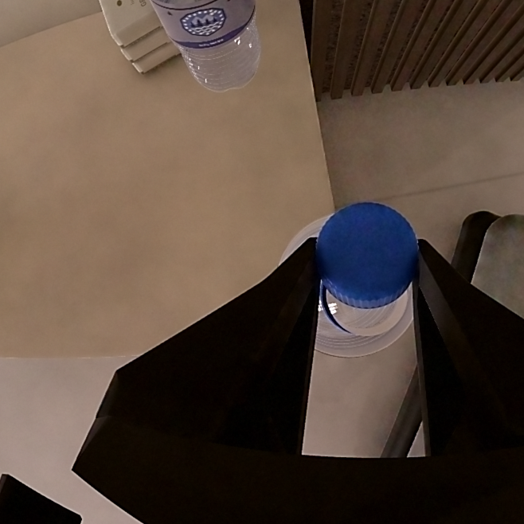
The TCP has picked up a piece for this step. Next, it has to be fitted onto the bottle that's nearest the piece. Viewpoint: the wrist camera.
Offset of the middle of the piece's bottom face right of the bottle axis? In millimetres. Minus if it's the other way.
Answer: -1.6

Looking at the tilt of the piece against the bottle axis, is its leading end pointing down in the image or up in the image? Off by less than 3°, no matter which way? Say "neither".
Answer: down

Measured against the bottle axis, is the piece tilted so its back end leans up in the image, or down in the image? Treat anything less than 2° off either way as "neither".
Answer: up

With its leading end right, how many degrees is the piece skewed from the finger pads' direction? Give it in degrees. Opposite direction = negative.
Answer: 0.2

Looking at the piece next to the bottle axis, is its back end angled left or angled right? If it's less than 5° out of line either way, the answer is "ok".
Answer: left

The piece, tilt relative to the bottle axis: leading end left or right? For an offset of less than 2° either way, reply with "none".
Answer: right

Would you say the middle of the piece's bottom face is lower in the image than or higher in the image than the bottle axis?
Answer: higher

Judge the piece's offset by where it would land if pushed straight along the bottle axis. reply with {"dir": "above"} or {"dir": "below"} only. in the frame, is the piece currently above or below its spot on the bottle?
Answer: {"dir": "above"}

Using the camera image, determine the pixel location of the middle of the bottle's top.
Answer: (368,297)

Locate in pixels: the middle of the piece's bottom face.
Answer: (366,260)

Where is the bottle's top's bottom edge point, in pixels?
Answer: (368,336)

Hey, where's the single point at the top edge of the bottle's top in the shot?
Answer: (368,257)

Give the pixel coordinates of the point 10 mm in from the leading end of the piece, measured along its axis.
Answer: (367,251)

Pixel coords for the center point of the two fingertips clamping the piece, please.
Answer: (367,254)

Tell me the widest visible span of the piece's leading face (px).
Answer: 98 px

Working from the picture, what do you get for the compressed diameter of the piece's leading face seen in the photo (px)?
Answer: 93 px

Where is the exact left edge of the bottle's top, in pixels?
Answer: (328,297)

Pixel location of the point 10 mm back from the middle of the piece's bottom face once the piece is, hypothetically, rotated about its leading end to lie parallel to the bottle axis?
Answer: (372,261)

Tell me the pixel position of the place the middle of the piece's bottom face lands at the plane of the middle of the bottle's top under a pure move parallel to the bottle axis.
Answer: (363,260)
